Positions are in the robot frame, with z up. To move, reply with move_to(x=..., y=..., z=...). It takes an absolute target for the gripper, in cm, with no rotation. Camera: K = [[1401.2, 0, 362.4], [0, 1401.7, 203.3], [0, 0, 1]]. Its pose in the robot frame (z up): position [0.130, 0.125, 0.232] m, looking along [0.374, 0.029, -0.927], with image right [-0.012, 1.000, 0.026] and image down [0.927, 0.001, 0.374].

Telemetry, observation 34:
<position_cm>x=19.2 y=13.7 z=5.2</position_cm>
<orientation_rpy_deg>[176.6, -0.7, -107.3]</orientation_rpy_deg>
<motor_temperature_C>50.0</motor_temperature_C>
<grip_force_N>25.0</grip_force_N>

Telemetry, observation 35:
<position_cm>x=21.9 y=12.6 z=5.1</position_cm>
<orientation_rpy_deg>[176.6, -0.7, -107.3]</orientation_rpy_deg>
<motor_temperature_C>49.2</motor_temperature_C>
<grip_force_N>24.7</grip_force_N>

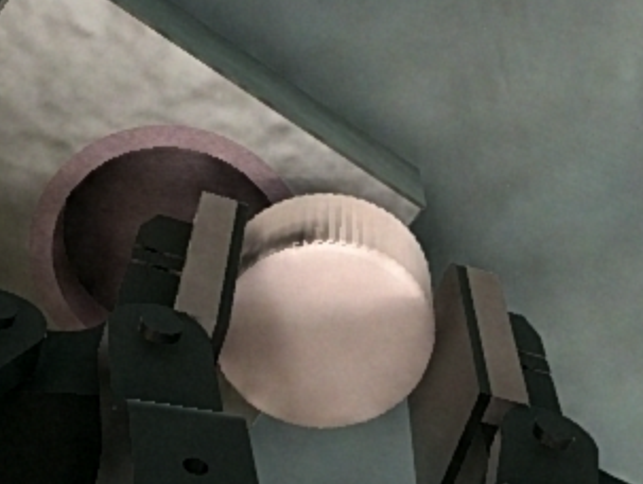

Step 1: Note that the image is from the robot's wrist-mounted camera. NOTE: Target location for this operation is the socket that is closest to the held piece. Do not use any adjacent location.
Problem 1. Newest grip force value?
24.7 N

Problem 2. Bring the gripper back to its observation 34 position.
move_to(x=19.2, y=13.7, z=5.2)

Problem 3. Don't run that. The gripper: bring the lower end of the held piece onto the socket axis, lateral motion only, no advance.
move_to(x=21.7, y=10.2, z=5.1)
